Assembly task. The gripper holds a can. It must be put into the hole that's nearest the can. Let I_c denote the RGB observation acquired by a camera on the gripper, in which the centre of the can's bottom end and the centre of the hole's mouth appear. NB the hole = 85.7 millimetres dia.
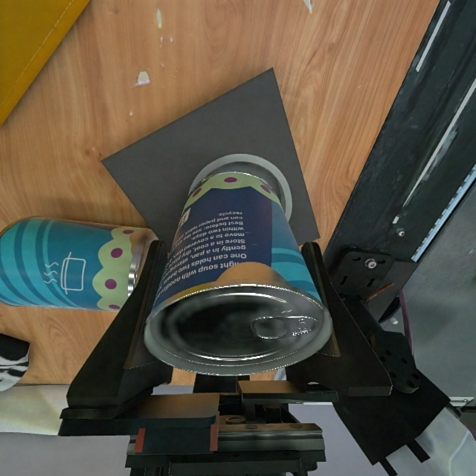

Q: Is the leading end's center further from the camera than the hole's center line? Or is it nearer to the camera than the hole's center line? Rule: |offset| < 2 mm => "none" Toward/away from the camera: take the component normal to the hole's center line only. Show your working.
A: Leading end at [233, 215], hole at [240, 210]
Gap along the axis ≈ 8.6 mm
Pushed straight in, it lands at [232, 212]
Its miss has a component of 0.9 px further from the camera
Scale that way ≈ 1.0 px/mm
Offset = 0.9 / 1.0 = 0.9 mm
Answer: none
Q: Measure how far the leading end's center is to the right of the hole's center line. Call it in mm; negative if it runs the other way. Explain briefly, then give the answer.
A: Leading end at [233, 215], hole at [240, 210]
Gap along the axis ≈ 8.6 mm
Pushed straight in, it lands at [232, 212]
Its miss has a component of 7.7 px to the left
Scale that way ≈ 1.07 px/mm
Offset = 7.7 / 1.07 = 7.2 mm
Answer: -7.2
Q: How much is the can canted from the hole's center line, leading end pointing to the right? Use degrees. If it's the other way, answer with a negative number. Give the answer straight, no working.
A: 2
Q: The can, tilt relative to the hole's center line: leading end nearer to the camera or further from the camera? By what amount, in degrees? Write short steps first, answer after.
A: If it were straight, the can would be seen about 22° from end-on
It's seen about 32° from end-on
Its rear end leans 32 - 22 = 10° further from the camera, so its leading end points nearer to the camera
Answer: 10° nearer
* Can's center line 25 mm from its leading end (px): [234, 232]
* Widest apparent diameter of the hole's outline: 92 px
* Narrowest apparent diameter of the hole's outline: 87 px
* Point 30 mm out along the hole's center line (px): [242, 223]
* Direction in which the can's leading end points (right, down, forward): [-0.05, -0.63, 0.78]
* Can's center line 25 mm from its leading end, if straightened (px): [234, 227]
